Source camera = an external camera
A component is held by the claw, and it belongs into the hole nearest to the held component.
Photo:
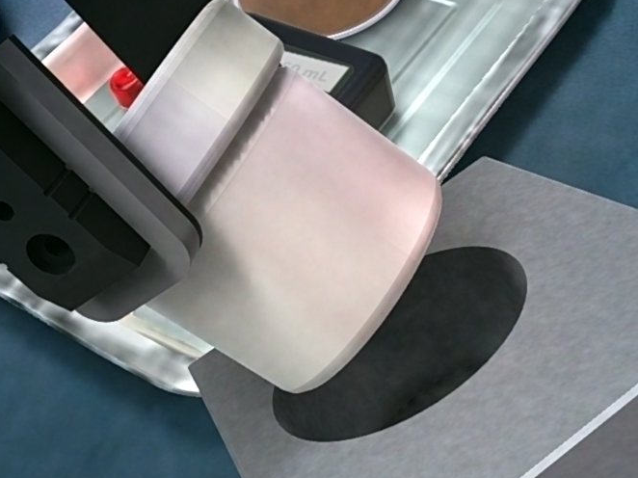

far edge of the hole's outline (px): (363, 284)
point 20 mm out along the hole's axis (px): (341, 250)
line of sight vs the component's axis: 75 deg
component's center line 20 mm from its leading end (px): (275, 224)
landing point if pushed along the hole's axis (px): (393, 327)

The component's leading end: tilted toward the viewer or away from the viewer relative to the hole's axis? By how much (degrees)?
9 deg toward
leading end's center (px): (366, 286)

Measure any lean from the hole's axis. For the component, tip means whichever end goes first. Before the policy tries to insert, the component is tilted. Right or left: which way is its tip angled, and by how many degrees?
Right, 22 degrees

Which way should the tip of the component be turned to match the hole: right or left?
Left

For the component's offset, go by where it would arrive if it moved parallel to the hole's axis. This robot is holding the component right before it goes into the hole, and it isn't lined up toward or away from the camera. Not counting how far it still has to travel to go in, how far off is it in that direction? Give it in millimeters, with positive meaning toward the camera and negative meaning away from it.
-3.0 mm

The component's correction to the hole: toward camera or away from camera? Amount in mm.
Toward camera, 3.0 mm.
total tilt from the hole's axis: 24 deg
